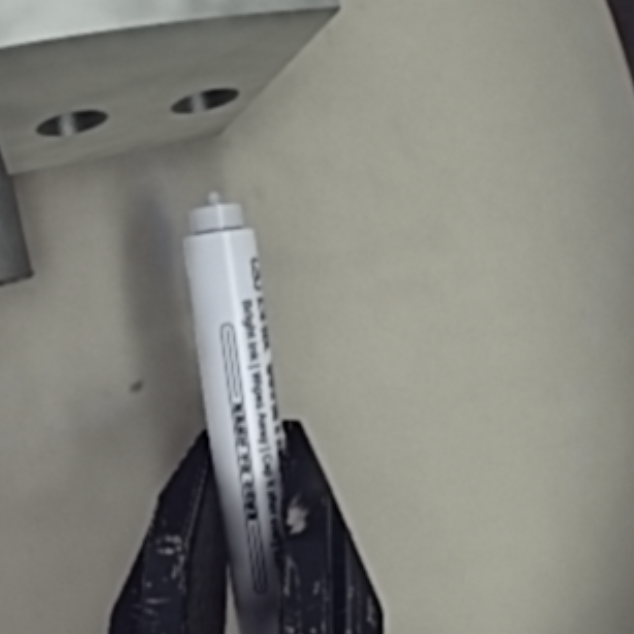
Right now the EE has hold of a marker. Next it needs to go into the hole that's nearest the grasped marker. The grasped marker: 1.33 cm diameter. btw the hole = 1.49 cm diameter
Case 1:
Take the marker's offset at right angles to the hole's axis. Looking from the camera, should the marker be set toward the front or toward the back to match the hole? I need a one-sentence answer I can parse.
It should be set toward the back.

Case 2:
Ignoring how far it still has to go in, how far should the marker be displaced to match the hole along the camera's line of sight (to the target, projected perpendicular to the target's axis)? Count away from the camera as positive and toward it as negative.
+7.2 mm

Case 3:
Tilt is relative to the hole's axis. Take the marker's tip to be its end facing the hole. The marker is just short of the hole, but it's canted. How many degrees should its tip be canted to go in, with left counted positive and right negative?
+5.8°

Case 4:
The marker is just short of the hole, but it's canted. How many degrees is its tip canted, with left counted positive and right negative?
-5.8°

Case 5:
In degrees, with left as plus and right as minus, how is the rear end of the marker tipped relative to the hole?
+5.8°

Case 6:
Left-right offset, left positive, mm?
3.0 mm

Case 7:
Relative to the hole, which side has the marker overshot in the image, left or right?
Left
